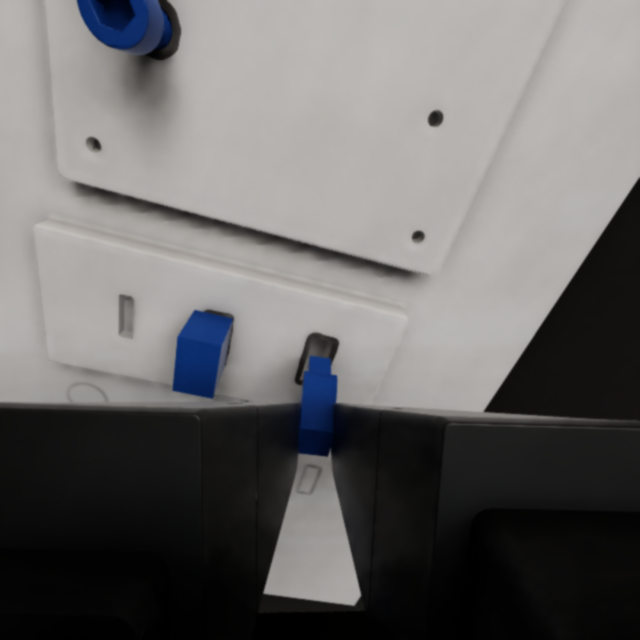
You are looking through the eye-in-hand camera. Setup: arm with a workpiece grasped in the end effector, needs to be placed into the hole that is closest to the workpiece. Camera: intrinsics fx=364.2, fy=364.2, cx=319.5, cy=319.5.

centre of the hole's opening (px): [316, 362]
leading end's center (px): [315, 379]
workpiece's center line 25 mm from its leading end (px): [314, 438]
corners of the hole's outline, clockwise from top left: [313, 337], [334, 342], [319, 385], [299, 380]
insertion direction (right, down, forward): [0.00, -0.49, 0.87]
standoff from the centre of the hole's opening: 8.7 mm
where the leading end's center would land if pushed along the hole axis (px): [315, 363]
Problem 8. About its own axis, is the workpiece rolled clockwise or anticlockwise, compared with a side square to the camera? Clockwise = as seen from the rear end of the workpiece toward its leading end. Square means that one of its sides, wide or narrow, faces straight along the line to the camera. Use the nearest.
clockwise
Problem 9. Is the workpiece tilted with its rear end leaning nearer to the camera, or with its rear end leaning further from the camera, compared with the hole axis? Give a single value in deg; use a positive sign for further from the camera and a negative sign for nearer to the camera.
1
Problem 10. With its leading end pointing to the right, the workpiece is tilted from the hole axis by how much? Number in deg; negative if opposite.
0
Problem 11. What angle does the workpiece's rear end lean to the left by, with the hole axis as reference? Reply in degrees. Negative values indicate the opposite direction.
0
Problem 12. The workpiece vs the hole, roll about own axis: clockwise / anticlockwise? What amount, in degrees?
anticlockwise, 6°
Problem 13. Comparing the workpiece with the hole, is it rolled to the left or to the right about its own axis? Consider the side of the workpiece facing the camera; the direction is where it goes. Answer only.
left
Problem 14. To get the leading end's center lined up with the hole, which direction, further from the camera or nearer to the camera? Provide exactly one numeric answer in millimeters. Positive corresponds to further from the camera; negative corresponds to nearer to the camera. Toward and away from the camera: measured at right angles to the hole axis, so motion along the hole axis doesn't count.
-0.6
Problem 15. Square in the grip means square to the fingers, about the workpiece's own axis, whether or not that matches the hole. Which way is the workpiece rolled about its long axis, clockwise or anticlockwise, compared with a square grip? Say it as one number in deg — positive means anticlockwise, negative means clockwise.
-8
